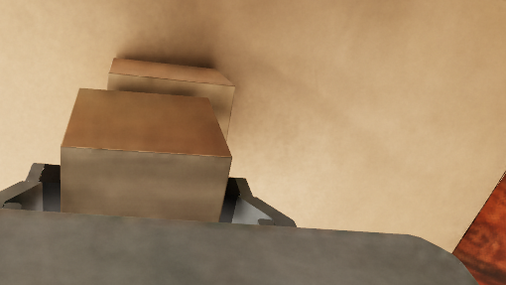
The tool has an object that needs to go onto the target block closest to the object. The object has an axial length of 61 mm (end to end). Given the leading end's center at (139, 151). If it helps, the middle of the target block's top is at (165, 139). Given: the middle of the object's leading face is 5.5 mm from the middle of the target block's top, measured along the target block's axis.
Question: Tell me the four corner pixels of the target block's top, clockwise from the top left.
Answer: (107, 71), (236, 85), (217, 200), (99, 190)

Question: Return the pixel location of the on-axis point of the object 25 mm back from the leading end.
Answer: (140, 177)

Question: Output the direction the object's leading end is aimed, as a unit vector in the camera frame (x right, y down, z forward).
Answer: [-0.06, -0.51, 0.86]

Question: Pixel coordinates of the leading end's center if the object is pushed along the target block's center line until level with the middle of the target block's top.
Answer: (139, 148)

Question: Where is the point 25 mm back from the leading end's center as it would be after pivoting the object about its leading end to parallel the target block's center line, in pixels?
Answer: (139, 168)

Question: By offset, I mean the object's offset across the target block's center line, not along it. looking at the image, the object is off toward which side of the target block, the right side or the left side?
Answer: the left side

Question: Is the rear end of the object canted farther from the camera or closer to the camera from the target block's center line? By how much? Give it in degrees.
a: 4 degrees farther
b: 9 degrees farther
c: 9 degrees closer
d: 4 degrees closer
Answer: b

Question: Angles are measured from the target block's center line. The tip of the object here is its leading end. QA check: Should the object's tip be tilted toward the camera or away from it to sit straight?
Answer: The tip should be tilted 9° away from the camera.

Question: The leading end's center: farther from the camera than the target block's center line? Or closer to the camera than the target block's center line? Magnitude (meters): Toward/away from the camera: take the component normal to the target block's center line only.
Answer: 0.003 m farther

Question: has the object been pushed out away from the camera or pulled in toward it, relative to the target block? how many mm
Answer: pushed out away from the camera, 3 mm

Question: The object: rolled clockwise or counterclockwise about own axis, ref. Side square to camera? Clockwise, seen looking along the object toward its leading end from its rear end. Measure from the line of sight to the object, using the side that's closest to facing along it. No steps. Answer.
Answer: Clockwise

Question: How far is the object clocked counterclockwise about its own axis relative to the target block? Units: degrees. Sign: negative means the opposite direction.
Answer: 1

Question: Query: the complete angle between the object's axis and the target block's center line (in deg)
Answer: 9
